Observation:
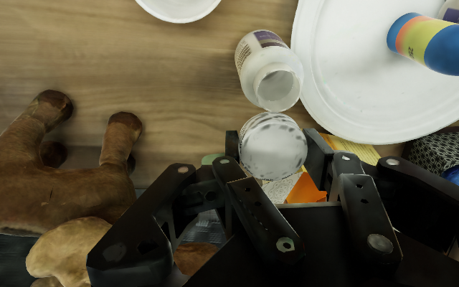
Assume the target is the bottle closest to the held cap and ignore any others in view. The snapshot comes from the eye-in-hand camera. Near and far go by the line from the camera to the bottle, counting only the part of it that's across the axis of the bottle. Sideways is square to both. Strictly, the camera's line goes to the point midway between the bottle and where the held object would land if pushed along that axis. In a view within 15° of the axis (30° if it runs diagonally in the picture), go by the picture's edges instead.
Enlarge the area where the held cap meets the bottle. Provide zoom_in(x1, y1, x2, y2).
zoom_in(180, 30, 340, 190)
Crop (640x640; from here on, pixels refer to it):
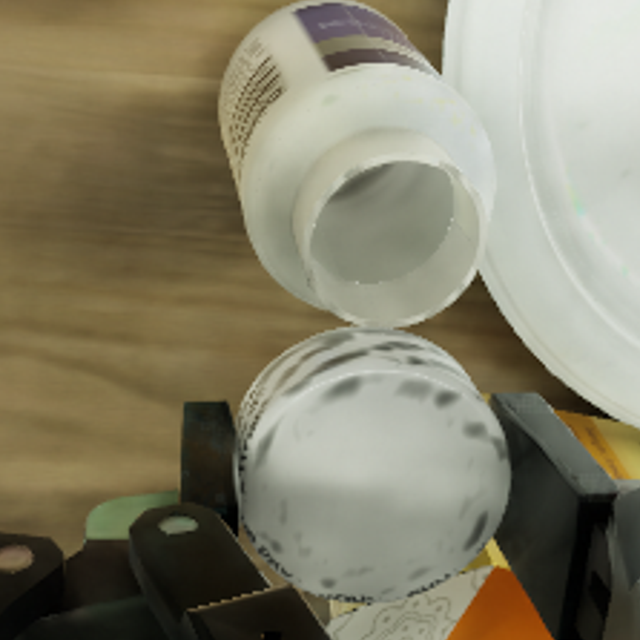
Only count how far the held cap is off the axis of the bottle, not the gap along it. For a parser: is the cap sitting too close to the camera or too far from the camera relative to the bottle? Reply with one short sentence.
It is too far from the camera.
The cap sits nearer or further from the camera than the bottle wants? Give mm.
Further, 14.4 mm.
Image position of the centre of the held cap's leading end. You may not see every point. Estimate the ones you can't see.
[356, 440]
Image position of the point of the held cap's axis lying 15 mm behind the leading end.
[372, 484]
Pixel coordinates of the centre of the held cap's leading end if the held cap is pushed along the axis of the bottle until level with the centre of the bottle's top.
[328, 356]
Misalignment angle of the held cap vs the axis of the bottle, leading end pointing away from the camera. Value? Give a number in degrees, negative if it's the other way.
+9
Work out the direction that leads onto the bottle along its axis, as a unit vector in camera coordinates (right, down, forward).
[-0.06, -0.55, 0.83]
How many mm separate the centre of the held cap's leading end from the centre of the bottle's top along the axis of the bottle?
27.2 mm
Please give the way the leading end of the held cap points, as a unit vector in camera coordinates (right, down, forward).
[-0.02, -0.43, 0.90]
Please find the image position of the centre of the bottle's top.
[394, 245]
